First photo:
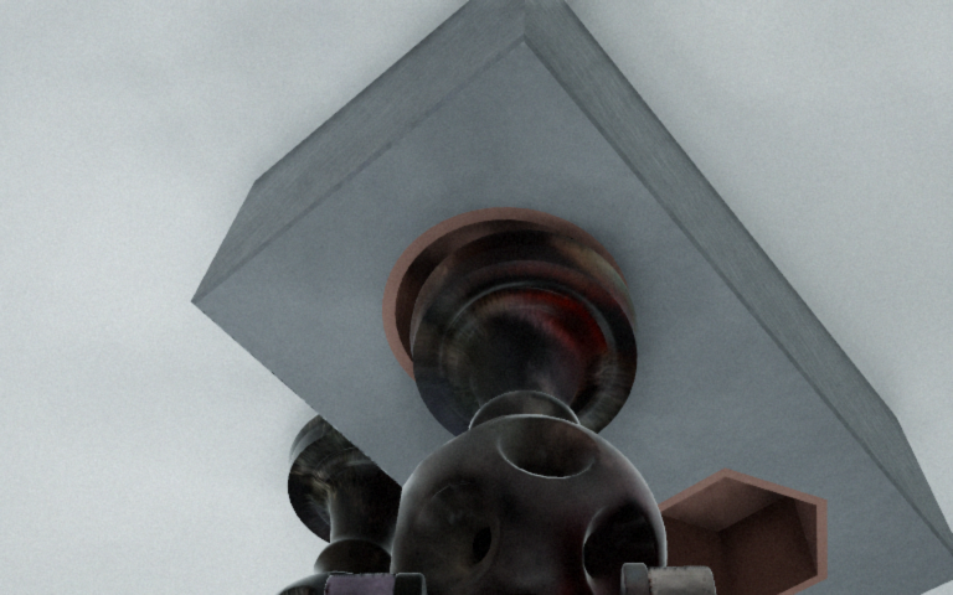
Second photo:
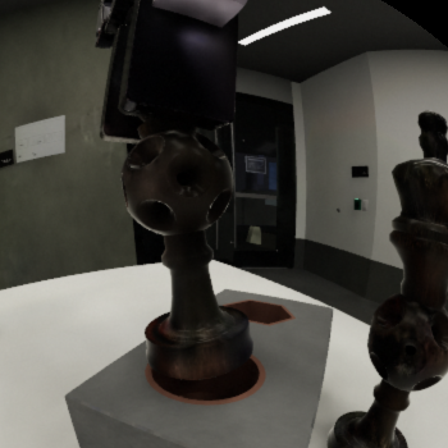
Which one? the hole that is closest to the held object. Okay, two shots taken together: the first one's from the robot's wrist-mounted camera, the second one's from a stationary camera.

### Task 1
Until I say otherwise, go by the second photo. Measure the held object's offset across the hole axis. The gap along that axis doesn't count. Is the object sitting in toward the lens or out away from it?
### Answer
out

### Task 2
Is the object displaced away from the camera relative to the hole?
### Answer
Yes

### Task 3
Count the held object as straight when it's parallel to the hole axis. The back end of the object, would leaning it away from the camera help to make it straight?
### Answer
Yes

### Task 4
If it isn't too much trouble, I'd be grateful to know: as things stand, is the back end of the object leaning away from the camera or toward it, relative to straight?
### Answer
Toward

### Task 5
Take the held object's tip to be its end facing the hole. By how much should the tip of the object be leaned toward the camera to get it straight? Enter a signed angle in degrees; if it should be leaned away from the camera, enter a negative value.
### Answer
2°

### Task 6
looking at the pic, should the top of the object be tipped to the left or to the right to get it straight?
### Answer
right

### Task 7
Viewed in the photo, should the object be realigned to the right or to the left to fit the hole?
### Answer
Right
